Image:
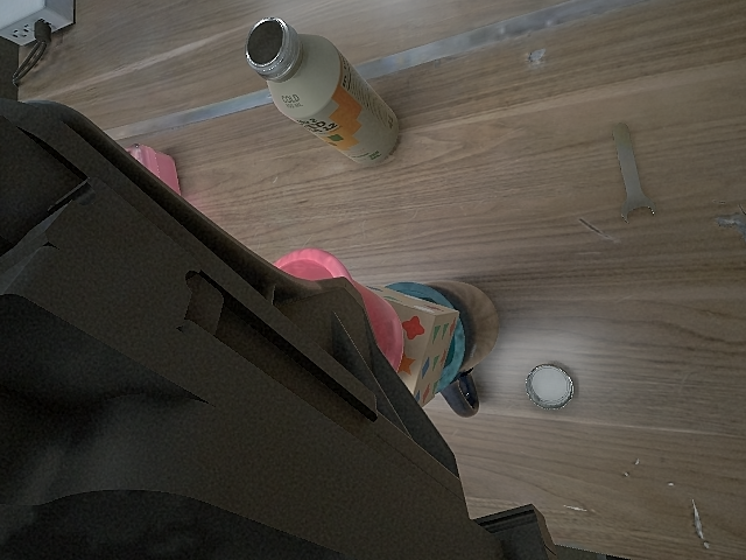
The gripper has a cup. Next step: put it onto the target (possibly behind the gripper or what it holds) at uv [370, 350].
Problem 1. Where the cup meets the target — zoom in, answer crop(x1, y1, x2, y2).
crop(230, 250, 500, 520)
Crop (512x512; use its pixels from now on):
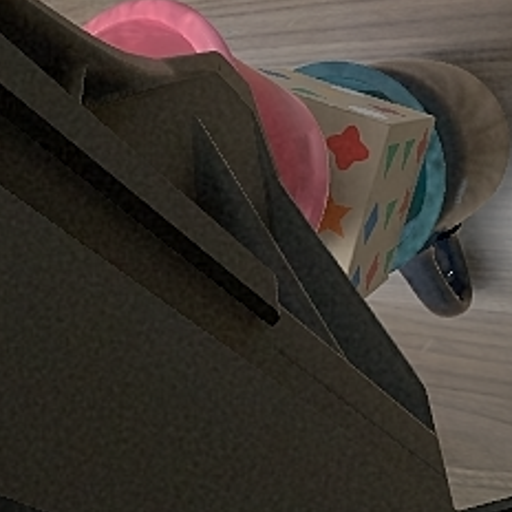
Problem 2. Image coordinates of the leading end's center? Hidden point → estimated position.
(245, 184)
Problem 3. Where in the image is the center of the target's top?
(266, 191)
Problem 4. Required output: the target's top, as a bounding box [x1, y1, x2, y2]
[154, 62, 392, 330]
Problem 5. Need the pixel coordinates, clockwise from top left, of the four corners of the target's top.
(205, 62), (392, 124), (332, 330), (154, 250)
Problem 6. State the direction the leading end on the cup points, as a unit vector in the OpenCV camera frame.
[0.61, 0.27, 0.74]
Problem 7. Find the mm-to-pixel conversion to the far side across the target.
3.3
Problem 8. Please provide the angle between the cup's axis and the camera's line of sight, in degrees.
40.7
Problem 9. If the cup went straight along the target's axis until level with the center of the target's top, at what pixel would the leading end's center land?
(269, 178)
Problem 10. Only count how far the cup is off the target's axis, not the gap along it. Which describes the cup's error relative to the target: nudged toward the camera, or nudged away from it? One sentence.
It's nudged toward the camera.
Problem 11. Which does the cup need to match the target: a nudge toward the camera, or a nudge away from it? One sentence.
It needs a nudge away from the camera.
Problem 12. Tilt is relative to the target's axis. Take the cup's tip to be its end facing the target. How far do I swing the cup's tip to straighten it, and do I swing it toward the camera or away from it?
10.6°, away from the camera
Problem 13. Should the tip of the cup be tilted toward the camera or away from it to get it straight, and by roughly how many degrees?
Away from the camera, 10.6°
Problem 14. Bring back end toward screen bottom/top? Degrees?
Toward screen bottom, 18.2°
